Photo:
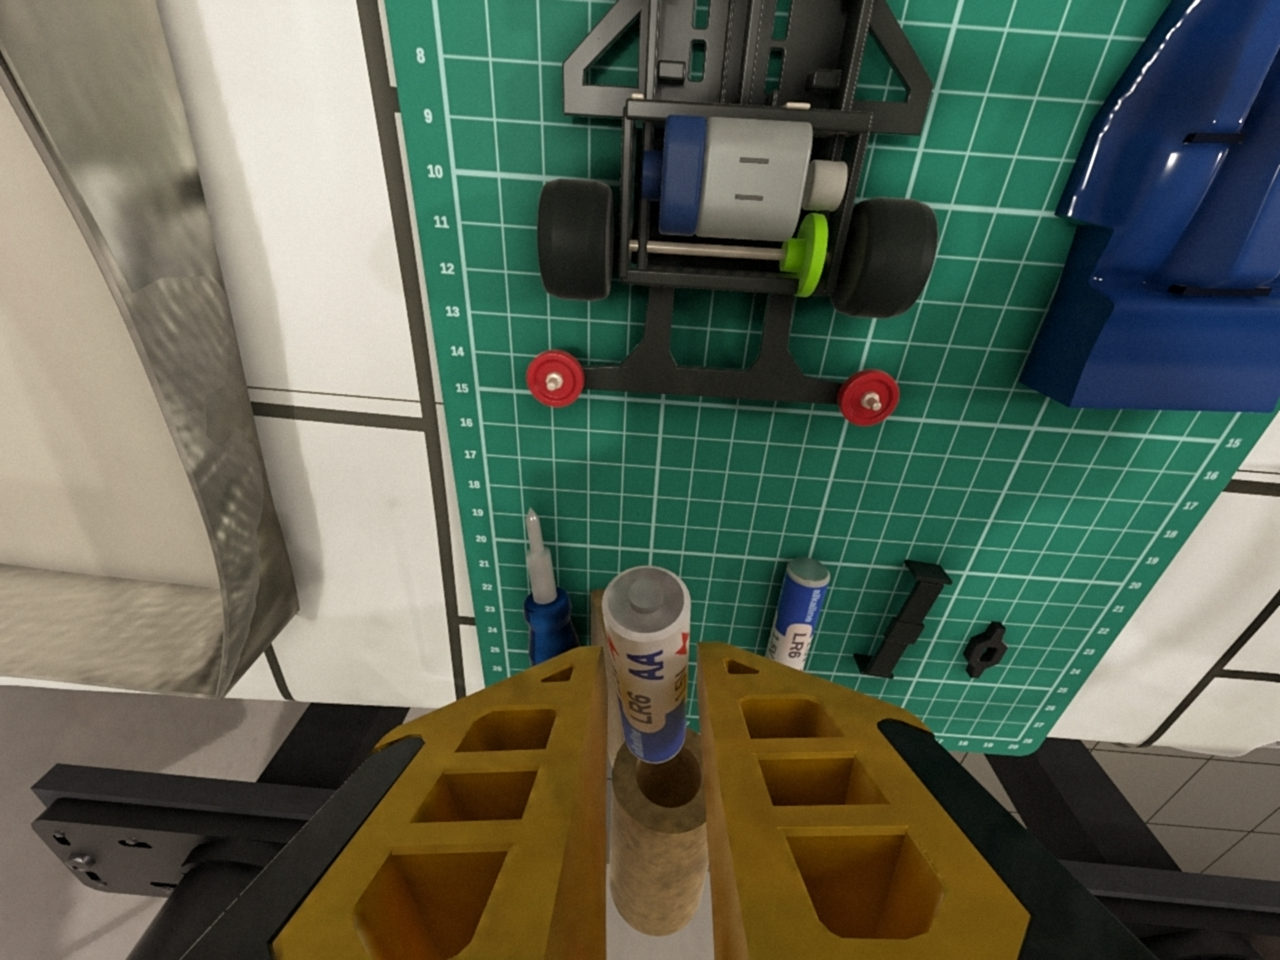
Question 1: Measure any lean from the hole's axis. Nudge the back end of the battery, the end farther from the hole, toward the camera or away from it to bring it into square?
Away from it
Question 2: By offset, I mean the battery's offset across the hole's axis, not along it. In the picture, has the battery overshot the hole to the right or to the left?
It has overshot to the left.
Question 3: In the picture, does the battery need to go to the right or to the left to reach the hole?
It needs to go to the right.
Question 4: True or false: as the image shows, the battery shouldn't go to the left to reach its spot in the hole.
True
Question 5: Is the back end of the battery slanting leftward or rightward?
It slants leftward.
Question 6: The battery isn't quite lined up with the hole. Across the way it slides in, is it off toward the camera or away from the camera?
toward
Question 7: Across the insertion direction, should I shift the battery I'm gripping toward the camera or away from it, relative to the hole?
I should shift it away from the camera.
